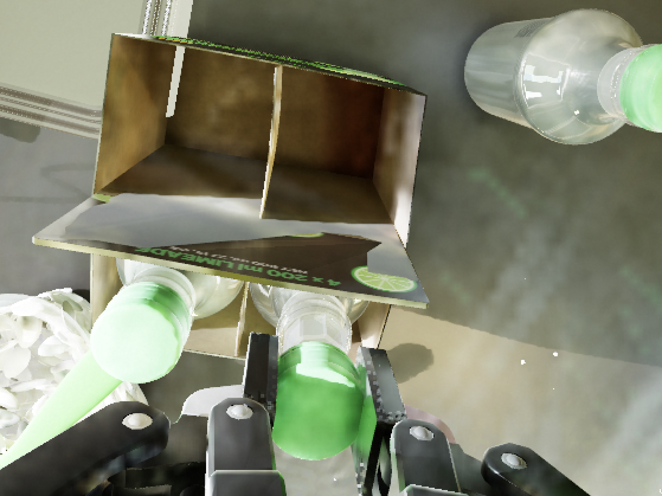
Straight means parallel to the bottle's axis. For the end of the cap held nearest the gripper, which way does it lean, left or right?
right
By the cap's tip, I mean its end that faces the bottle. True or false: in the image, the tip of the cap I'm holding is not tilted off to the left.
False
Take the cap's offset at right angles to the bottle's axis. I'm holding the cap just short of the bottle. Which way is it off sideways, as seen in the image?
Left.
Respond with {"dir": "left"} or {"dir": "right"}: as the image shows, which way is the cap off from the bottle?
{"dir": "left"}
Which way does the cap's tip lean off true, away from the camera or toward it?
Away
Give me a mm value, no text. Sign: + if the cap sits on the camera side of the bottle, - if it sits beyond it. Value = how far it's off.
2.1
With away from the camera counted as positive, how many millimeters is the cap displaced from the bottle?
-2.1 mm
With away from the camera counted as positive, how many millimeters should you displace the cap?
2.1 mm
